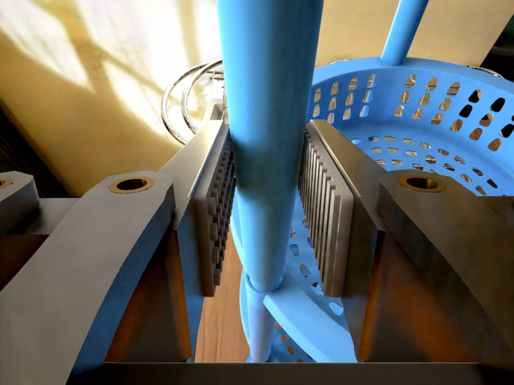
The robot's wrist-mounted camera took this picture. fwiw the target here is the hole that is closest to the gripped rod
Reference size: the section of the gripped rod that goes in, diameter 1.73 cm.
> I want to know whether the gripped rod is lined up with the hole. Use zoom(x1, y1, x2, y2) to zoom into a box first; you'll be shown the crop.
zoom(210, 220, 320, 330)
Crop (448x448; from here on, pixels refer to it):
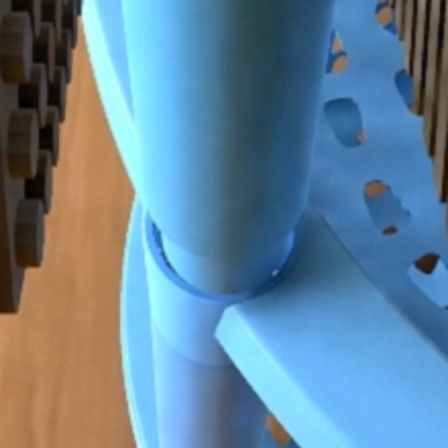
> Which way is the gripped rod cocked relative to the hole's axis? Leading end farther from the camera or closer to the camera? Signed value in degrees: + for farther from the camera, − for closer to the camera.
0
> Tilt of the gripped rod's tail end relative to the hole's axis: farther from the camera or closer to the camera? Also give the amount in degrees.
0 degrees
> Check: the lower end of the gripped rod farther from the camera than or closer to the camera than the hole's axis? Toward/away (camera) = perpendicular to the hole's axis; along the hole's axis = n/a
Closer
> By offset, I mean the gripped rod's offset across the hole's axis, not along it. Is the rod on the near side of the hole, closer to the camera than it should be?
Yes
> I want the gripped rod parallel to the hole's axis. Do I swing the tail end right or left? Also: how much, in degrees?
Right, 1 degree
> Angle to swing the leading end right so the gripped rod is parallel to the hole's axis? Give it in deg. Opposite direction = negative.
-1
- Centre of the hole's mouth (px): (224, 223)
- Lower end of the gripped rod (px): (224, 235)
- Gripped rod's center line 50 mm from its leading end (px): (227, 59)
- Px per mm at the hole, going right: 7.2
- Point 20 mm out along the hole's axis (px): (228, 163)
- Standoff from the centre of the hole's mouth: 1.4 mm
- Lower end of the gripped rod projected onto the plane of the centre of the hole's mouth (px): (224, 238)
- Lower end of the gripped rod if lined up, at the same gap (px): (224, 219)
